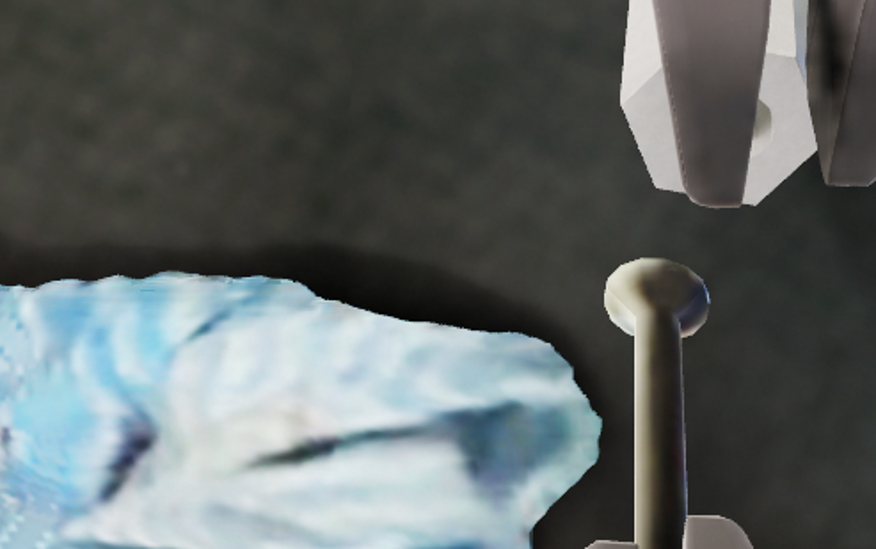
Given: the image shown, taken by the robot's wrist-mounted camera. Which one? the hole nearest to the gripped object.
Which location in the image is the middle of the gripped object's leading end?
[657, 293]
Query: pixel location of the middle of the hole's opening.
[723, 124]
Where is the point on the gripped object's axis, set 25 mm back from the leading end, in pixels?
[647, 529]
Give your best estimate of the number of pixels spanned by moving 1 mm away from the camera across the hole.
9.3
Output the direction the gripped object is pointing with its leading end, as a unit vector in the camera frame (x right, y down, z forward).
[0.02, -0.47, 0.88]
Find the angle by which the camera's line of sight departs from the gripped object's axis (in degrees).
37°
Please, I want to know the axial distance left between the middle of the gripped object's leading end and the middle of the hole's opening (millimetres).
28.2 mm
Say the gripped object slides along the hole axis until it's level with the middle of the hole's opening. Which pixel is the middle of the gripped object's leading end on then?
[667, 98]
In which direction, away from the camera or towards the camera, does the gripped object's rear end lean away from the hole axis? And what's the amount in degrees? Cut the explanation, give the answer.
towards, 1°
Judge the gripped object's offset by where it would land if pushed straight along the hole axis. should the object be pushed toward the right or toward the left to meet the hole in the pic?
toward the right
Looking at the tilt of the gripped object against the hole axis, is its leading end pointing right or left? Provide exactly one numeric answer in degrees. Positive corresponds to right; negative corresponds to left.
-1
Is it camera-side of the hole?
Yes.
